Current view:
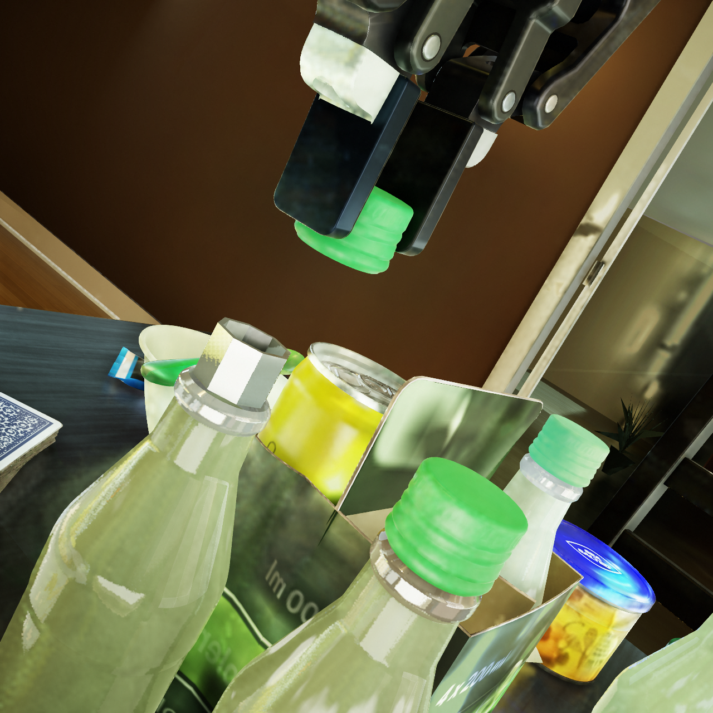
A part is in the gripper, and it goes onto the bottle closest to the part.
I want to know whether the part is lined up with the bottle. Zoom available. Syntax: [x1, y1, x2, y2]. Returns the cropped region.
[130, 160, 410, 440]
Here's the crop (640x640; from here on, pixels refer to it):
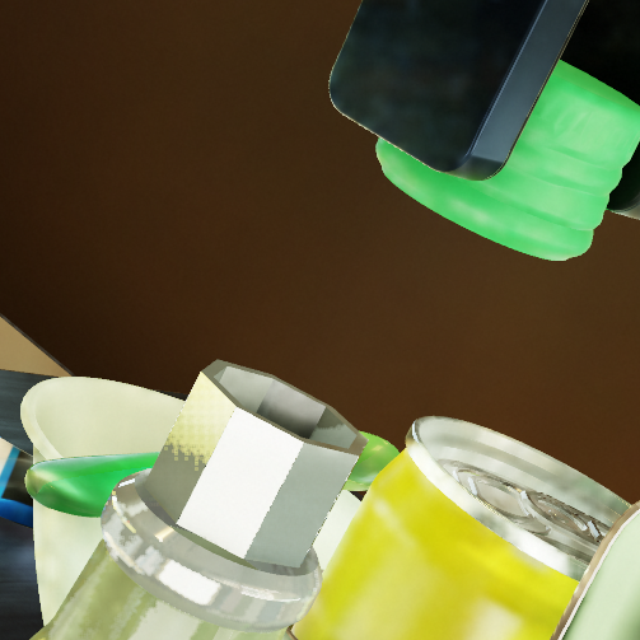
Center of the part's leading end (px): (475, 212)
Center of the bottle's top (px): (287, 406)
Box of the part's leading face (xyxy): [371, 159, 577, 267]
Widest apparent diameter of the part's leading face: 230 px
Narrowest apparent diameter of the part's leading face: 40 px
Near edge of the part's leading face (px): (468, 232)
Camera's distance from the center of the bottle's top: 17.7 cm
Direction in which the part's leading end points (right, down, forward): [-0.44, 0.85, 0.29]
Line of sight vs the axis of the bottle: 75 degrees
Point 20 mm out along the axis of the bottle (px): (370, 247)
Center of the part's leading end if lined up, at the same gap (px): (404, 180)
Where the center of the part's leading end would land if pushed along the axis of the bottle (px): (360, 428)

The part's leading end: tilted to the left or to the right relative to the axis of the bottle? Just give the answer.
Right

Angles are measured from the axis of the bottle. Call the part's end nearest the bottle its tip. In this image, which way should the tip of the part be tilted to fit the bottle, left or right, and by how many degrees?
Left, 3 degrees

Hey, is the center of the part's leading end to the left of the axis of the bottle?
No

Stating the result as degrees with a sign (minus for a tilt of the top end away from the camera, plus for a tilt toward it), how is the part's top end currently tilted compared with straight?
+4°

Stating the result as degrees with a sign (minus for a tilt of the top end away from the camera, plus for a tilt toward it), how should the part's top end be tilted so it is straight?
-4°

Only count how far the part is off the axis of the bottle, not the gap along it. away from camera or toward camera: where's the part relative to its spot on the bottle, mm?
away from camera, 6.4 mm

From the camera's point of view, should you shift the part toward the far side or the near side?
The near side
